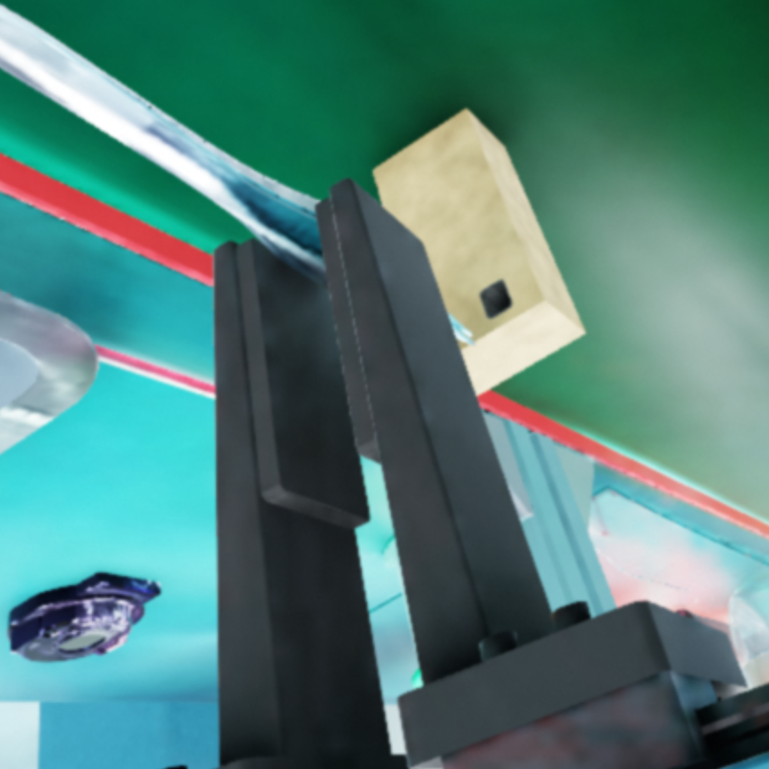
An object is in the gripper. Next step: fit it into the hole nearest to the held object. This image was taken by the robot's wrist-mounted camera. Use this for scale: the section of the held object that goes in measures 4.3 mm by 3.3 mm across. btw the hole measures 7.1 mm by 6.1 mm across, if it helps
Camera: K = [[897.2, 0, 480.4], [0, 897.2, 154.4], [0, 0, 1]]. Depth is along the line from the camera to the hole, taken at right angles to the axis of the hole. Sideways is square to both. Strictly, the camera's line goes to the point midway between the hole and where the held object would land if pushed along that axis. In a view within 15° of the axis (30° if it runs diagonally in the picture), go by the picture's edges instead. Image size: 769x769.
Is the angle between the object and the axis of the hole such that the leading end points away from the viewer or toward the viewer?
away

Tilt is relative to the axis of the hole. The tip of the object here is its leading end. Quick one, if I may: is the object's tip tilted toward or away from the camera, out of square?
Away

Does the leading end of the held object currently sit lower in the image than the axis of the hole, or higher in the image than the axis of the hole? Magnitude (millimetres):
lower, 10 mm

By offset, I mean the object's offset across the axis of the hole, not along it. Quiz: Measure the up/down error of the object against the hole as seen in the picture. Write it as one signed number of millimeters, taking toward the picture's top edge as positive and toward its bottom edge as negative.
-10 mm

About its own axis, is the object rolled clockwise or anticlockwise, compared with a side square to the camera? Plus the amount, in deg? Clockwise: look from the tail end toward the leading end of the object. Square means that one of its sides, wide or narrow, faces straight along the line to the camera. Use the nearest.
clockwise, 35.2°
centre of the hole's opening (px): (495, 299)
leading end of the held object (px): (472, 339)
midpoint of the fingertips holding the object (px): (322, 248)
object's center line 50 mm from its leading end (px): (347, 259)
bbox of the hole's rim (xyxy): [479, 279, 512, 319]
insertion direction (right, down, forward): [0.49, 0.47, 0.73]
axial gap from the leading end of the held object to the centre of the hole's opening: 2 mm
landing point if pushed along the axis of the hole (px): (476, 342)
